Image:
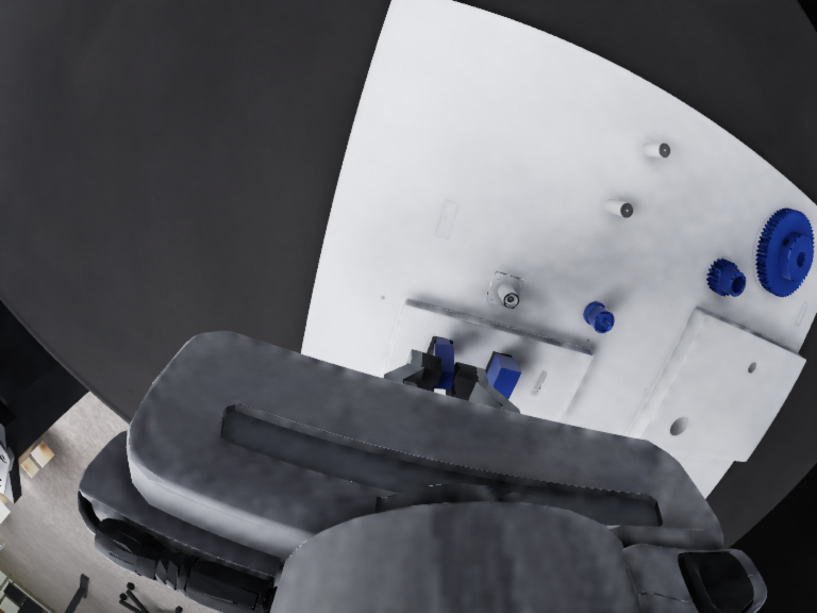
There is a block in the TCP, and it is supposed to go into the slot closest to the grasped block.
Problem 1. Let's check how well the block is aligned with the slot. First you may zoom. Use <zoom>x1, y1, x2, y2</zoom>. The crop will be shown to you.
<zoom>390, 300, 500, 410</zoom>
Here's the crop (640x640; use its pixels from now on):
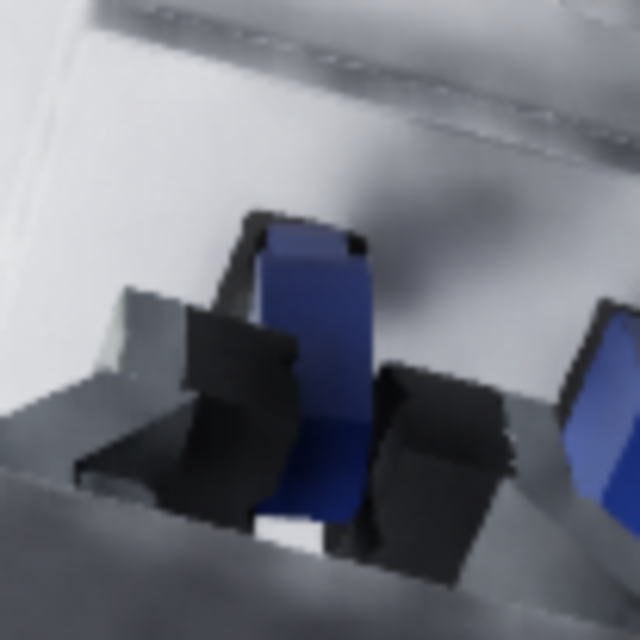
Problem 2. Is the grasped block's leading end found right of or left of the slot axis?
right
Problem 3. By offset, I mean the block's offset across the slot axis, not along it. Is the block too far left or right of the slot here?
right
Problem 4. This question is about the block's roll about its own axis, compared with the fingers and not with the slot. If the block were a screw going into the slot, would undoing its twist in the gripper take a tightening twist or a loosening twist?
It would take a tightening twist of 13 degrees.
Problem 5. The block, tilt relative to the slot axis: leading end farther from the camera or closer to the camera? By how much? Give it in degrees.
0°
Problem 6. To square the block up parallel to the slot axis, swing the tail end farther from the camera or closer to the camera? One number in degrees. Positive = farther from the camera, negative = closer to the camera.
0
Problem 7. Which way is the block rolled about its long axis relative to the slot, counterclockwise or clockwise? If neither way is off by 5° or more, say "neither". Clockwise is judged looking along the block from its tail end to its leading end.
counterclockwise
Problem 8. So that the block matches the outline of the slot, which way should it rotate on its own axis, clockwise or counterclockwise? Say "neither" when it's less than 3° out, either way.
clockwise
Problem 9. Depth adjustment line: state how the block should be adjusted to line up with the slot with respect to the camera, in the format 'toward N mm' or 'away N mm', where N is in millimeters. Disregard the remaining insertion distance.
away 4.7 mm
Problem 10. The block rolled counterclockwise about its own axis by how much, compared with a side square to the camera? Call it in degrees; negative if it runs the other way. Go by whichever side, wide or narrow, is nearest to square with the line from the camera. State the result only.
-10
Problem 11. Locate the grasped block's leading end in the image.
(297,317)
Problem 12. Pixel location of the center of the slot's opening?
(271,331)
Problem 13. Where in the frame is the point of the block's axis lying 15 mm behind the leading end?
(304,397)
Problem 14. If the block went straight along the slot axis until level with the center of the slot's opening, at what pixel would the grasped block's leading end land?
(293,283)
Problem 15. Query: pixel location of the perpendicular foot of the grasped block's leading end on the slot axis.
(274,365)
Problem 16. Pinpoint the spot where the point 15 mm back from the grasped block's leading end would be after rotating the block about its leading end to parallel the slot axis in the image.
(307,398)
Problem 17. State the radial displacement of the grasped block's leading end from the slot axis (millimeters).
5.4
